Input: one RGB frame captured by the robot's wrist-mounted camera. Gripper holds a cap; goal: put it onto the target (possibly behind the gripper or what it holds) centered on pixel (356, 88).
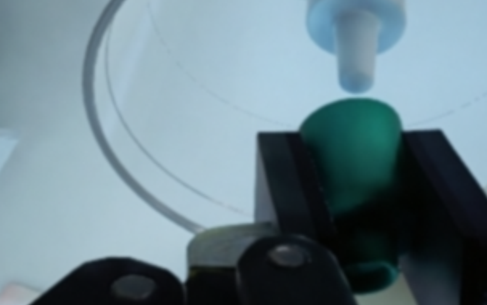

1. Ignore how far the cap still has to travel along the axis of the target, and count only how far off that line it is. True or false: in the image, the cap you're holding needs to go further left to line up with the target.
False
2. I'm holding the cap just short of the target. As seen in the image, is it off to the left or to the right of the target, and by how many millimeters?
To the left, 1.6 mm
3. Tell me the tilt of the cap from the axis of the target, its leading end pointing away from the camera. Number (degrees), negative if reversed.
-4
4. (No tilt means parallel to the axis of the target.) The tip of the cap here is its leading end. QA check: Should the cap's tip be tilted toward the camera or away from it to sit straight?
The tip should be tilted 4° away from the camera.
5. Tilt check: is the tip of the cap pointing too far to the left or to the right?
left
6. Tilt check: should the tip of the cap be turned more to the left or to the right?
right
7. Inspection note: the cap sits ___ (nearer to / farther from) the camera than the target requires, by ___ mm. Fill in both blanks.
Farther from, 1.0 mm
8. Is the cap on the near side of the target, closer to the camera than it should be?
No
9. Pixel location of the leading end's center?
(347, 129)
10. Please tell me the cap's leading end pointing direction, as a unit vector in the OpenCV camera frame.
[0.01, -0.73, 0.69]
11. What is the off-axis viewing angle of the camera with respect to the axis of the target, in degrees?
46 degrees
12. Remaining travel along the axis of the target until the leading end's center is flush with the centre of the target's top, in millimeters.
8.3 mm
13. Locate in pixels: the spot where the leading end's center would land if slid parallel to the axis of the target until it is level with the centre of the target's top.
(347, 92)
